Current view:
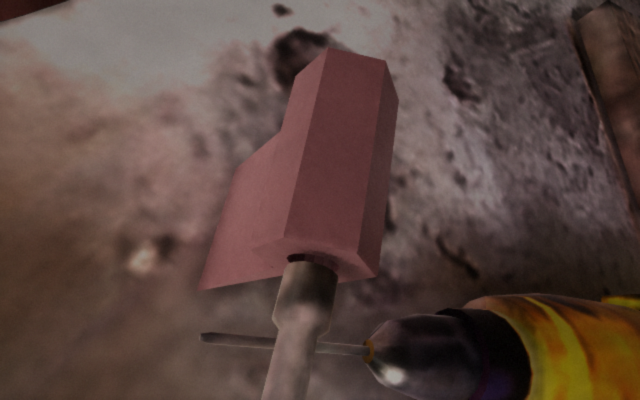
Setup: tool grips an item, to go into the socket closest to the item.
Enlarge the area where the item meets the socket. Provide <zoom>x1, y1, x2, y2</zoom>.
<zoom>200, 190, 410, 400</zoom>
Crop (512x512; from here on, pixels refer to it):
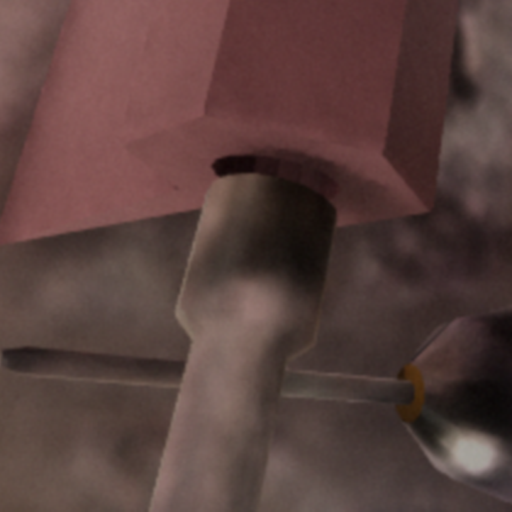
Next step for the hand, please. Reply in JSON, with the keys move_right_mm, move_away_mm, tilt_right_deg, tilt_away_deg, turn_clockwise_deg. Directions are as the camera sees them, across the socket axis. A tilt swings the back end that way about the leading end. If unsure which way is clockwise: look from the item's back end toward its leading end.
{"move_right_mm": -0.2, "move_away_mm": 4.6, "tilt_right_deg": 1, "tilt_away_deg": 9, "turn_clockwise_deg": 0}
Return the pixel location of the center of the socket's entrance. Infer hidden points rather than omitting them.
[275, 178]
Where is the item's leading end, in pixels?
[272, 205]
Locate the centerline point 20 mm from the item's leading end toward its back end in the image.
[220, 437]
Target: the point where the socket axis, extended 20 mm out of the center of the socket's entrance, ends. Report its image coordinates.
[232, 397]
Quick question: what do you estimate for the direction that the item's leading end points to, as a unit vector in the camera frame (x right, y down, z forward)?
[0.19, -0.80, 0.57]
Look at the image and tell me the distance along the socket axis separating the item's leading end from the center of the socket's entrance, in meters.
0.0040 m
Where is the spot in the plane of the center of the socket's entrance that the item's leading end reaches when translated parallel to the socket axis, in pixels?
[280, 164]
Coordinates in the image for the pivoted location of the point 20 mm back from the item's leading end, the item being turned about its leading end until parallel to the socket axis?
[225, 443]
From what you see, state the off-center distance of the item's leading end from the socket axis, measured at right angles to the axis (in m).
0.0046 m
